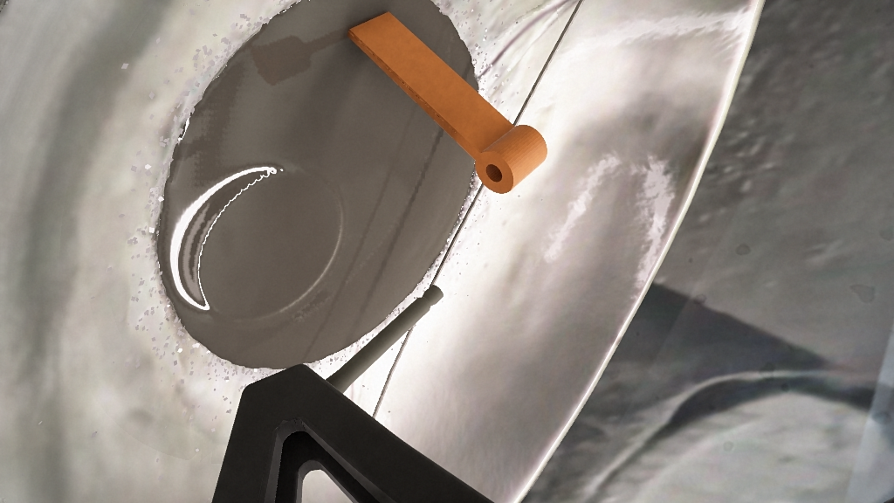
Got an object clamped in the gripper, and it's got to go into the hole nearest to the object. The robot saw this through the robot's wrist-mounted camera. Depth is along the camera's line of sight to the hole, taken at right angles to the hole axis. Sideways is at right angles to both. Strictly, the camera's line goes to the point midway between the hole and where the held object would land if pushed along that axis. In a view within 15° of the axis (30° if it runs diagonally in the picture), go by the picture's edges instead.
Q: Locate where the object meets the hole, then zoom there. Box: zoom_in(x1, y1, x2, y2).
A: zoom_in(370, 130, 620, 380)
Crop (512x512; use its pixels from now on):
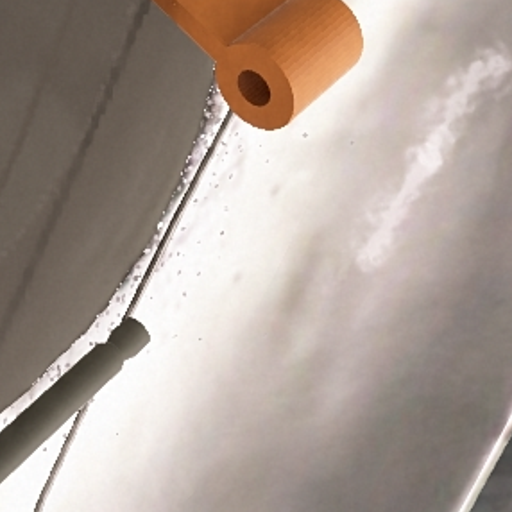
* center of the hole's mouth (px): [253, 88]
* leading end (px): [137, 330]
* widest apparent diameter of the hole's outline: 41 px
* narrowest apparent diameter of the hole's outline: 27 px
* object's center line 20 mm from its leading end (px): [37, 423]
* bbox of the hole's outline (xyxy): [237, 70, 270, 106]
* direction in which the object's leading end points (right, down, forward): [0.64, -0.56, 0.52]
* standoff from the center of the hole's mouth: 33.1 mm
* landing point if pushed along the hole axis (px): [275, 202]
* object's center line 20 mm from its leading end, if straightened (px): [37, 423]

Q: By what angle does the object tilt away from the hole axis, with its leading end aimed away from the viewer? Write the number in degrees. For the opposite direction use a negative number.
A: +1

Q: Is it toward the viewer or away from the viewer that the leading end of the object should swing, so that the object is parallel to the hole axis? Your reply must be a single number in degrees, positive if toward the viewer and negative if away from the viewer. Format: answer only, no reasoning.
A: +1

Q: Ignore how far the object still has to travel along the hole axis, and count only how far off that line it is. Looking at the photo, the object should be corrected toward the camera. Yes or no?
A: Yes

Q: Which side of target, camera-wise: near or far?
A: Far.
